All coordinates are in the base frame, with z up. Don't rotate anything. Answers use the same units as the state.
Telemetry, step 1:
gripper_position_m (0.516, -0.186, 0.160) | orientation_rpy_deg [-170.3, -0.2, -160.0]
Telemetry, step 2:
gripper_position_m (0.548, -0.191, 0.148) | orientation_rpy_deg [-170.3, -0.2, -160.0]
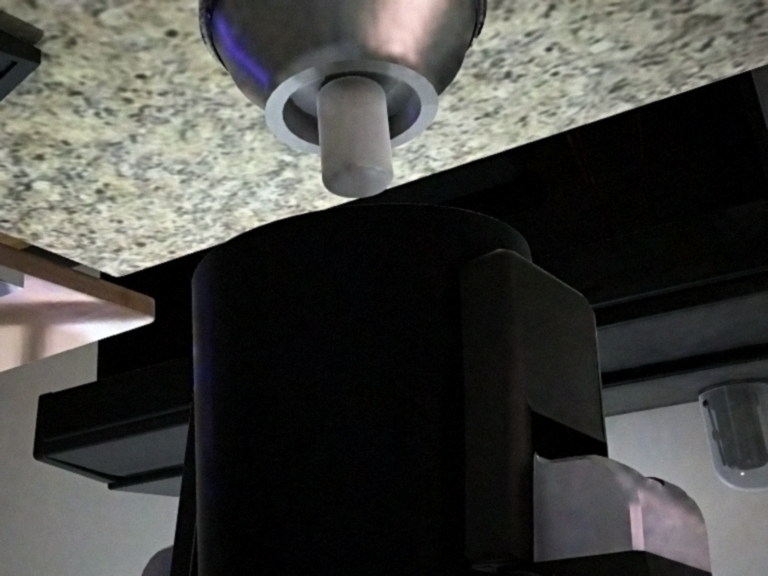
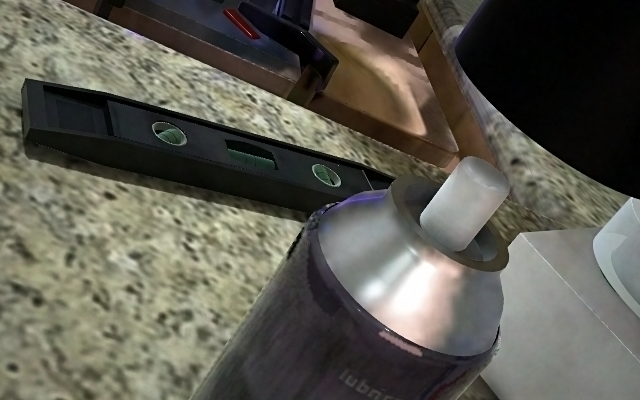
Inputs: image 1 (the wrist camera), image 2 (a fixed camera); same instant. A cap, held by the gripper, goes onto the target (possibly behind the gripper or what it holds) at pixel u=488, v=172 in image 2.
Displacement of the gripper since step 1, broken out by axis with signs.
(0.032, -0.005, -0.012)
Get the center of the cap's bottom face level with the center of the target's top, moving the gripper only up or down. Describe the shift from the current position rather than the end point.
(0.000, 0.000, -0.019)
